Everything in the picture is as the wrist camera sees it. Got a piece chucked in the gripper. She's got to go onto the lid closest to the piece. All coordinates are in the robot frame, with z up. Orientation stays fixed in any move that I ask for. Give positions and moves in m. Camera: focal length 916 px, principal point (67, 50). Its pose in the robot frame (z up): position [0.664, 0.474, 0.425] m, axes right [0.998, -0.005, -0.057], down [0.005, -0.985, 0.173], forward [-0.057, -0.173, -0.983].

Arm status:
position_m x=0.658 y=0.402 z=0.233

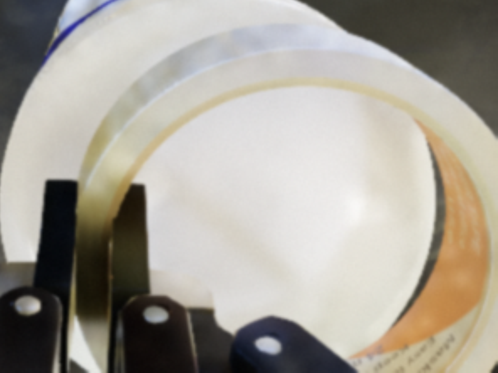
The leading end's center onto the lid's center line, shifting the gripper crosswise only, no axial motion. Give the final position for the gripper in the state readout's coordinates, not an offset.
x=0.645 y=0.398 z=0.233
